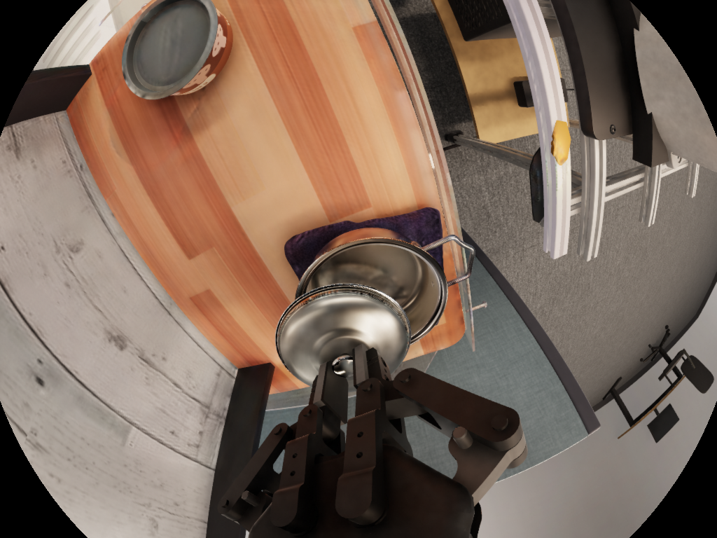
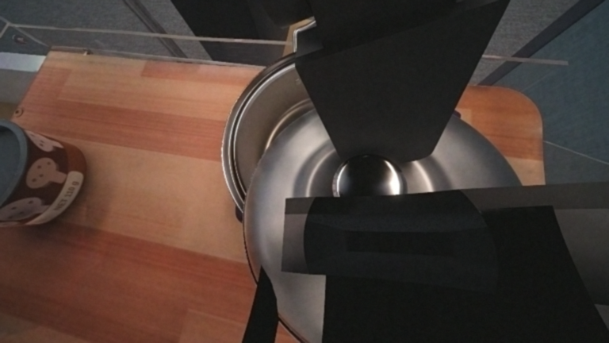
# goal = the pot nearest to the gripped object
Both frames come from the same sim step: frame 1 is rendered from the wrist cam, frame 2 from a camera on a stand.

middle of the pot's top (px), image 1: (372, 306)
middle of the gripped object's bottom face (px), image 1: (344, 345)
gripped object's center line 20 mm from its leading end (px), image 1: (346, 365)
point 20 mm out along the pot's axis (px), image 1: (376, 329)
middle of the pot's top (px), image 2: (330, 139)
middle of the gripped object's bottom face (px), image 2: (363, 203)
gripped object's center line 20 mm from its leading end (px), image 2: (367, 187)
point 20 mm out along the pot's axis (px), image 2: (332, 115)
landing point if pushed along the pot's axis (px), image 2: (357, 205)
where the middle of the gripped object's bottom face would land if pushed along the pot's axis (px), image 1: (343, 333)

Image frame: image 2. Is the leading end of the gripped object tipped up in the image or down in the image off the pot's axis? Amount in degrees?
down, 7°

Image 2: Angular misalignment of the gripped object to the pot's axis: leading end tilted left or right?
right

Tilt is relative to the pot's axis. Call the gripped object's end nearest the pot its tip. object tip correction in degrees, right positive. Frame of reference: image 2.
-8

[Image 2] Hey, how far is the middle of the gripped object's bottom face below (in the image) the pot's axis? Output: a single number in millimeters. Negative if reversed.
29

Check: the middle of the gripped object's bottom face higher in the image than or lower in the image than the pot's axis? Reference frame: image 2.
lower

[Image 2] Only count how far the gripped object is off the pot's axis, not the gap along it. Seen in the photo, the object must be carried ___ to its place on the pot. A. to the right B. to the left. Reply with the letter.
B

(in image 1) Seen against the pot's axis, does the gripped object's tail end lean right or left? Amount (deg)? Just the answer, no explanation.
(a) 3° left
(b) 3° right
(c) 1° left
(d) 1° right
b

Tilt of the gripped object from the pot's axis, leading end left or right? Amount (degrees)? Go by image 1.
left, 3°
